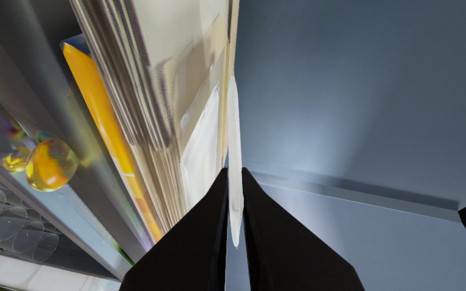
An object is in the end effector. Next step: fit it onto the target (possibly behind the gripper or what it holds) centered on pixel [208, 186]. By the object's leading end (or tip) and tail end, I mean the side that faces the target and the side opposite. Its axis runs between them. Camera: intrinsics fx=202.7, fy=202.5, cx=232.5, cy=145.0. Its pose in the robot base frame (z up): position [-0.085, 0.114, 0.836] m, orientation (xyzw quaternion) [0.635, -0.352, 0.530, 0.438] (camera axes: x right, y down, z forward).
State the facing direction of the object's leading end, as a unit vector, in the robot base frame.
[-0.22, -0.03, -0.97]

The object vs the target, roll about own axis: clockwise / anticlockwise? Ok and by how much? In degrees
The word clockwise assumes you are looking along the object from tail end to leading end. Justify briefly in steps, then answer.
Across its leading end, its midline runs from (229, 151) to (231, 236)
Matched to the target, that would run from (229, 156) to (231, 234)
So it's rolled about 12° anticlockwise
=> 12° anticlockwise

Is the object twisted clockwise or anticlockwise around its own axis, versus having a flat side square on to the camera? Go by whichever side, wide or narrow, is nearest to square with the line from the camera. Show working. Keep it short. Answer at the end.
Across its leading end, its midline runs from (229, 151) to (231, 236)
Square to the camera, that would run from (229, 146) to (231, 236)
So it's rolled about 19° clockwise
=> Clockwise

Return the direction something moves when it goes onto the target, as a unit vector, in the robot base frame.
[0.00, 0.00, -1.00]

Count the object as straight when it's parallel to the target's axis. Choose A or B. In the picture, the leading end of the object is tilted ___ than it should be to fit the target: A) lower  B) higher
A

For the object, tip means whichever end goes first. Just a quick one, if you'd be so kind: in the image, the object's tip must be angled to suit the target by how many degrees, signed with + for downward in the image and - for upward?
-13°

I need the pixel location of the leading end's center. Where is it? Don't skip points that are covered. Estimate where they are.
(230, 189)

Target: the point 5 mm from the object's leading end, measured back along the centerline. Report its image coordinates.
(235, 189)

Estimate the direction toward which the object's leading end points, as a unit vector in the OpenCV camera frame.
[-1.00, 0.03, 0.00]

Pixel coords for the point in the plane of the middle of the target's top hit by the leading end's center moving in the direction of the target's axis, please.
(206, 184)
